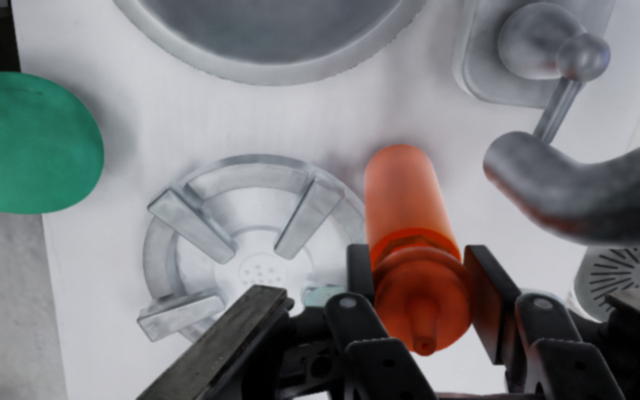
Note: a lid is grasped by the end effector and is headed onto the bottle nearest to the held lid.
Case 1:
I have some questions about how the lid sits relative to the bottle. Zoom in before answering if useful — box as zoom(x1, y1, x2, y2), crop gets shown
zoom(300, 120, 580, 400)
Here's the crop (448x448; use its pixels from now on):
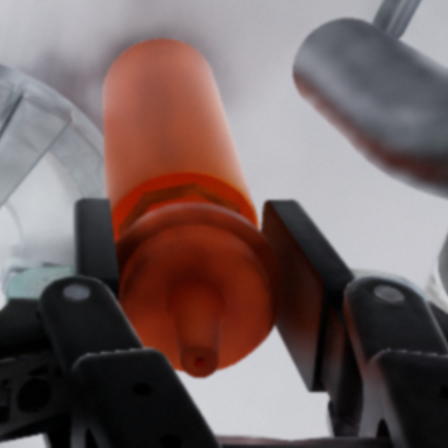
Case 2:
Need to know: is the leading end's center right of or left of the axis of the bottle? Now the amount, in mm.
0.5 mm left
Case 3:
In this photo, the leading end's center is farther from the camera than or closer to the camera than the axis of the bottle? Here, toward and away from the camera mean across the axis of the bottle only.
closer
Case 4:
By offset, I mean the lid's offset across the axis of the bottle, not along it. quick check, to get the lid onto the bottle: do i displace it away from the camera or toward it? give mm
away from the camera, 3.8 mm
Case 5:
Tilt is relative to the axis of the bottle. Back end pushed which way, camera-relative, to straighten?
Away from the camera.
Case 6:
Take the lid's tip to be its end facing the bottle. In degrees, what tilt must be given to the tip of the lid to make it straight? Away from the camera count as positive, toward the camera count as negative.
-13°
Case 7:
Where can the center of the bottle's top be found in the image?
[183, 245]
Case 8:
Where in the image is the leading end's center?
[191, 282]
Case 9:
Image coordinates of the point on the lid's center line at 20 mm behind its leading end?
[202, 329]
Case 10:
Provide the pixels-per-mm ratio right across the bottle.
4.4
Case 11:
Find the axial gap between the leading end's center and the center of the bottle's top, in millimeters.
18.5
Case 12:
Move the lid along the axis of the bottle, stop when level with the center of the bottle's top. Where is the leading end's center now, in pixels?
[177, 232]
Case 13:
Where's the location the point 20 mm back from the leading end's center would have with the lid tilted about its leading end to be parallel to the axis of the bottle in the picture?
[210, 349]
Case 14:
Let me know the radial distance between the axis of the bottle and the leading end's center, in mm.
3.8
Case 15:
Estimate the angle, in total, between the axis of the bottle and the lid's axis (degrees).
13
